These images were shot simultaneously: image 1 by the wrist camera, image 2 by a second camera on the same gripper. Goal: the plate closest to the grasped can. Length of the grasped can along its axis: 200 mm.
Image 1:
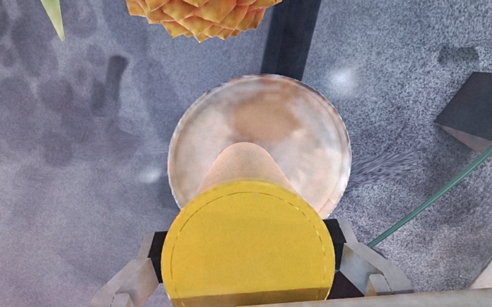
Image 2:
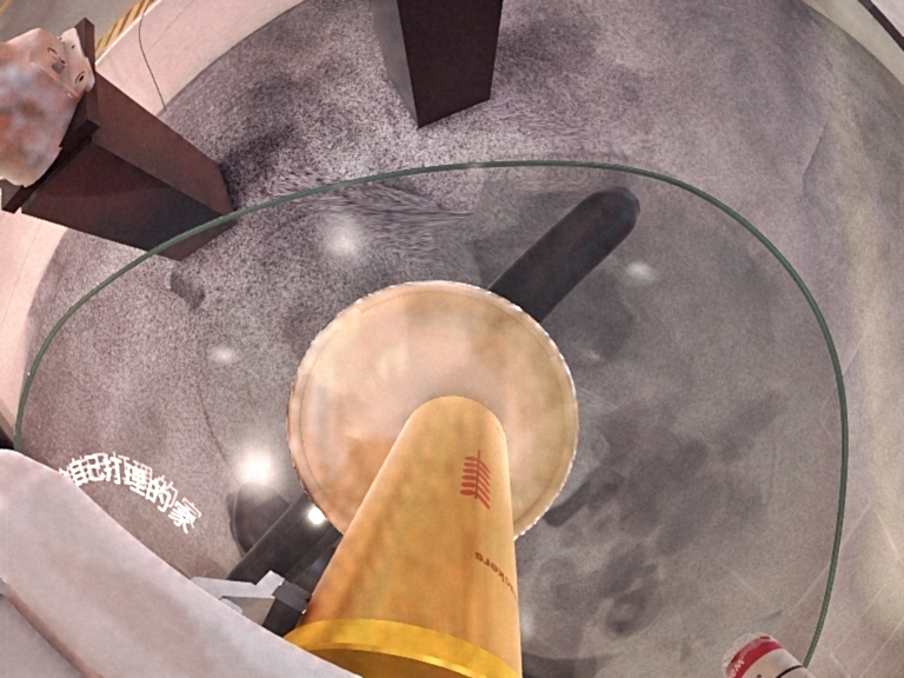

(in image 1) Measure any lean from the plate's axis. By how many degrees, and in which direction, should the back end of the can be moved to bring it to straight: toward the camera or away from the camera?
11°, away from the camera
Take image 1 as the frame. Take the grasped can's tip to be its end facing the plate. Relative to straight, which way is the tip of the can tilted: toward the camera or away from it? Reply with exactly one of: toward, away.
away
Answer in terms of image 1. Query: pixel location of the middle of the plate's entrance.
[259, 169]
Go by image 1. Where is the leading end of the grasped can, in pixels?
[244, 173]
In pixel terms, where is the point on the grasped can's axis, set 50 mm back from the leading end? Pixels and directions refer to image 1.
[244, 184]
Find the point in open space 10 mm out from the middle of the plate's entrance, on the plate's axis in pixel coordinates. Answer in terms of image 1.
[260, 172]
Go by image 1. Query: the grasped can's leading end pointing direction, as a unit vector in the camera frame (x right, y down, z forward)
[-0.01, -0.12, 0.99]
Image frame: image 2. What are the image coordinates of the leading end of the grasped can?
[453, 444]
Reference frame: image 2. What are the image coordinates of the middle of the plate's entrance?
[430, 432]
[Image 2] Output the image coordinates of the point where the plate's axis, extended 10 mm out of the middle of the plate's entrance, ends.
[429, 435]
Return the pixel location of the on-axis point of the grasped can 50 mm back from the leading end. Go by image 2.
[446, 479]
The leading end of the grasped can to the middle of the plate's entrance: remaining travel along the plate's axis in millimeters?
Hard to tell at this size: roughly 0 to 20 mm. A closer look would help.
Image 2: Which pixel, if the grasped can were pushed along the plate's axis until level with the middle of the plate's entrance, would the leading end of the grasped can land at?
[453, 442]
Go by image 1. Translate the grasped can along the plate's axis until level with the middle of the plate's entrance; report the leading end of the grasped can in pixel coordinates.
[244, 171]
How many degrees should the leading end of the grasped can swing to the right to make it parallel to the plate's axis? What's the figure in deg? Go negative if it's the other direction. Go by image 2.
-4
